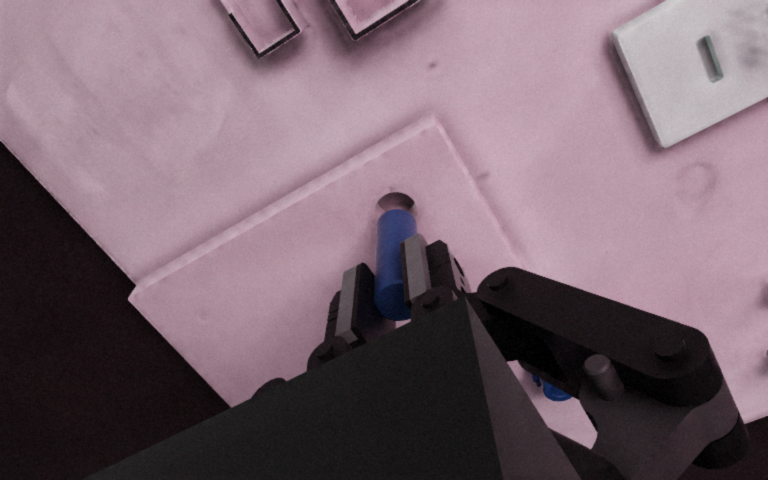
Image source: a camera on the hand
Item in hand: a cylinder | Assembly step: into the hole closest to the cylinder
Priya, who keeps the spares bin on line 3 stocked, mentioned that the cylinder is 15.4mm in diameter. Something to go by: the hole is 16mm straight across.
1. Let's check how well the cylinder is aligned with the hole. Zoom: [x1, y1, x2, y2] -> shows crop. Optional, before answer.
[290, 170, 480, 360]
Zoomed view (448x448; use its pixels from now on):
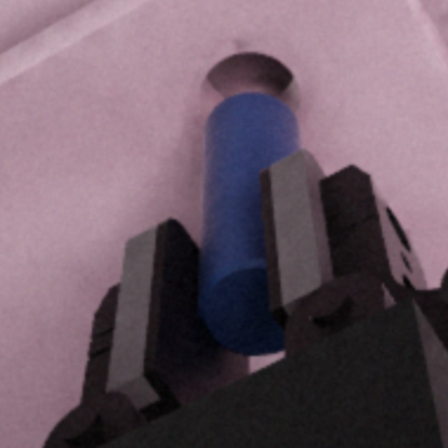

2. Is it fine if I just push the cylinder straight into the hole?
No. Move the cylinder 1.8 mm towards the camera. Then slide it straight in.
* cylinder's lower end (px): [251, 133]
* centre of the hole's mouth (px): [249, 98]
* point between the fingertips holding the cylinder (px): [254, 271]
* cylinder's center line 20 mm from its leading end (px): [253, 198]
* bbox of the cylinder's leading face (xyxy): [203, 90, 300, 175]
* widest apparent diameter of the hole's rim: 98 px
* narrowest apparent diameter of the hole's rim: 88 px
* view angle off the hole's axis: 26°
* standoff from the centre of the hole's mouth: 8.8 mm
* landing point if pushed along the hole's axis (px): [251, 108]
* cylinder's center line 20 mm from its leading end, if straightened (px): [250, 196]
